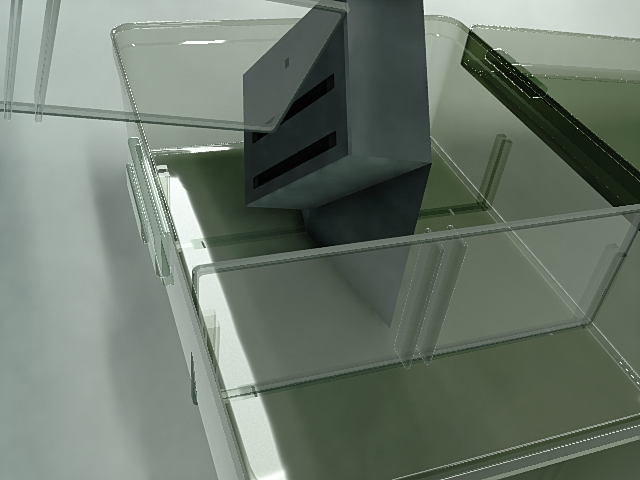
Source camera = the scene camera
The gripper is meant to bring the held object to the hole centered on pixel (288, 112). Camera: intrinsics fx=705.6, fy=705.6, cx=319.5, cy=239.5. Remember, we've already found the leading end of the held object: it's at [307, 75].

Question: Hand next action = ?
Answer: Turn the held object 20.3 degrees clockwise, as seen from its back end. Move the held object 8.8 mm down in the image and 19.4 mm away from the camera. Then guide it straight in.
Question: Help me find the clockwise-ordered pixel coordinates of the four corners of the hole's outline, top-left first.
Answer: [256, 129], [326, 79], [327, 91], [257, 140]
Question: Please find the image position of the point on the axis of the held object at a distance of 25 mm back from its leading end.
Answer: [192, 60]
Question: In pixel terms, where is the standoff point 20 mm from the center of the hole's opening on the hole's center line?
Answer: [208, 103]
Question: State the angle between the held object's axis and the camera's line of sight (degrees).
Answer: 64.8
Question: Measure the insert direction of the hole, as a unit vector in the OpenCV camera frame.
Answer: [0.89, 0.03, 0.45]
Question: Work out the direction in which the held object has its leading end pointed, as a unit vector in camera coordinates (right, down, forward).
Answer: [0.89, 0.01, 0.46]
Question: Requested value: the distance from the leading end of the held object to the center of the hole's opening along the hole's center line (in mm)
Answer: 5.0
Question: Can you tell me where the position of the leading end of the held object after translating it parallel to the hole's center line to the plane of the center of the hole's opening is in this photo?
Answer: [328, 78]
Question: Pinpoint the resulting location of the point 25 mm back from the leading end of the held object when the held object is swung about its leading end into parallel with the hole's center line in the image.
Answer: [192, 57]
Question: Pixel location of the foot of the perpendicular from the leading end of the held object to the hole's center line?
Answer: [268, 110]
